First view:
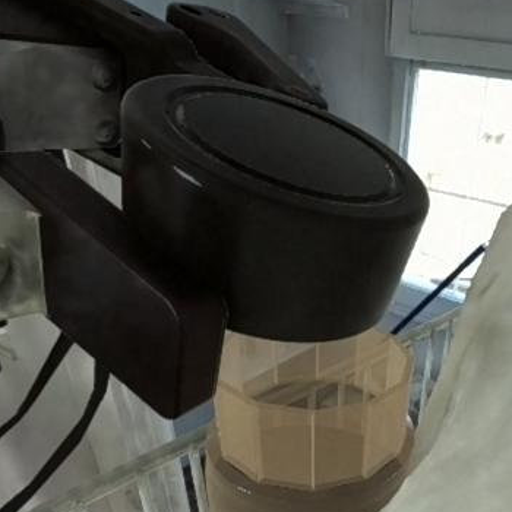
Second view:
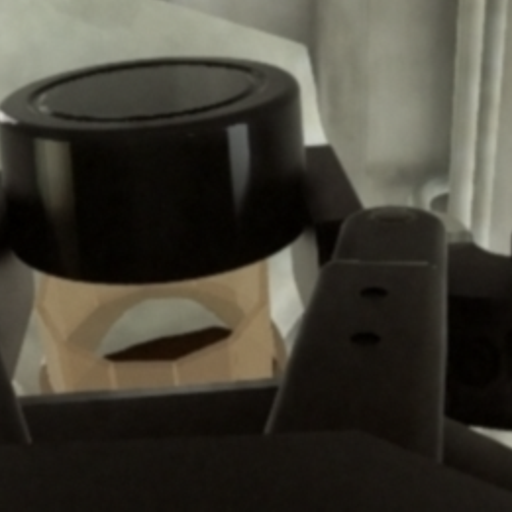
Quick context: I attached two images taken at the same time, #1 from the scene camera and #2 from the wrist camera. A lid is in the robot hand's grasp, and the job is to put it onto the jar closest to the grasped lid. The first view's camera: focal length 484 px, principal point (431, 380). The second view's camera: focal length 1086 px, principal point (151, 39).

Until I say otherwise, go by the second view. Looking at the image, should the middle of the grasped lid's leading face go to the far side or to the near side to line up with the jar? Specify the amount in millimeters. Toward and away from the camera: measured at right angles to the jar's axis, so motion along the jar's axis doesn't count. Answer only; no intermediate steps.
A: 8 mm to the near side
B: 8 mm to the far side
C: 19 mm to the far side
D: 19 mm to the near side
B

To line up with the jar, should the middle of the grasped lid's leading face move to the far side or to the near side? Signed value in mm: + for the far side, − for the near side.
8

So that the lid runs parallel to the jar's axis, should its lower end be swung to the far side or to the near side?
Far side

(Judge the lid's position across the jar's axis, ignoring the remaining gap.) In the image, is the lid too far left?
No

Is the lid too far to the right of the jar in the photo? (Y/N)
Y

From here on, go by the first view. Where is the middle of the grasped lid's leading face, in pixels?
(271, 258)

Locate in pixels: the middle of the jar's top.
(314, 354)

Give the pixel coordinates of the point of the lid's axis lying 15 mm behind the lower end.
(289, 176)

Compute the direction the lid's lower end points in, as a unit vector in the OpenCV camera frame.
[-0.38, 0.70, 0.61]

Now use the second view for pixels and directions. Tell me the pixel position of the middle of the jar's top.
(153, 281)

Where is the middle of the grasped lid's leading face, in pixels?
(159, 223)

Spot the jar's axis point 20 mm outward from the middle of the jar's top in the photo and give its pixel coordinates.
(141, 179)

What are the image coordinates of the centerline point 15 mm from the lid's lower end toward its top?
(149, 125)

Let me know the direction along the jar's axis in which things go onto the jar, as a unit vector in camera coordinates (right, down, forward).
[0.09, 0.88, 0.47]

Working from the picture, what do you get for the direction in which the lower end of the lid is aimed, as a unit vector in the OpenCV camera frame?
[0.09, 0.98, 0.19]

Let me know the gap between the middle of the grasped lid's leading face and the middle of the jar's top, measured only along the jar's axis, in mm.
17

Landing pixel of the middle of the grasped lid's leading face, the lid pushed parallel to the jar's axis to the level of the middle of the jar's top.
(168, 312)

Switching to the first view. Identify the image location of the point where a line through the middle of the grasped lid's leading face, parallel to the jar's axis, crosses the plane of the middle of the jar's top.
(276, 346)

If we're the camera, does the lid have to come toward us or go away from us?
toward us

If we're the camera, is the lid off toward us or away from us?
away from us
